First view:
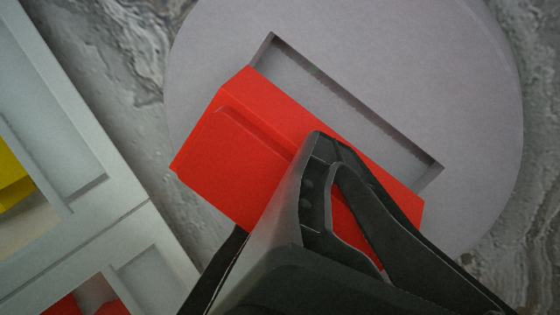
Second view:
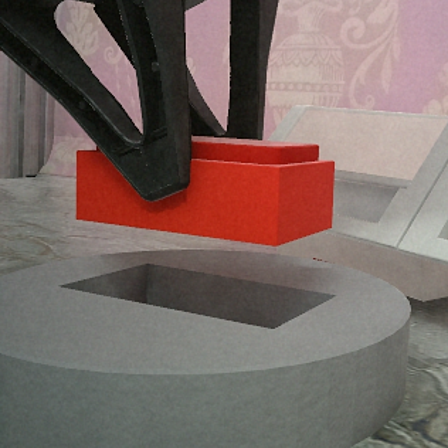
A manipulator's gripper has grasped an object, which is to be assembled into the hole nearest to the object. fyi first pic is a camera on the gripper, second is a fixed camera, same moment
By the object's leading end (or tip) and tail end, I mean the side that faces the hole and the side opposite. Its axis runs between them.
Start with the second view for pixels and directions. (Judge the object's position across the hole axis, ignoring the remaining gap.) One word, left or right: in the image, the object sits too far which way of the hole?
right
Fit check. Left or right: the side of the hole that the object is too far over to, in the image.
Right
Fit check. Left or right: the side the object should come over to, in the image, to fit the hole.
Left
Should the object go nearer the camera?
Yes
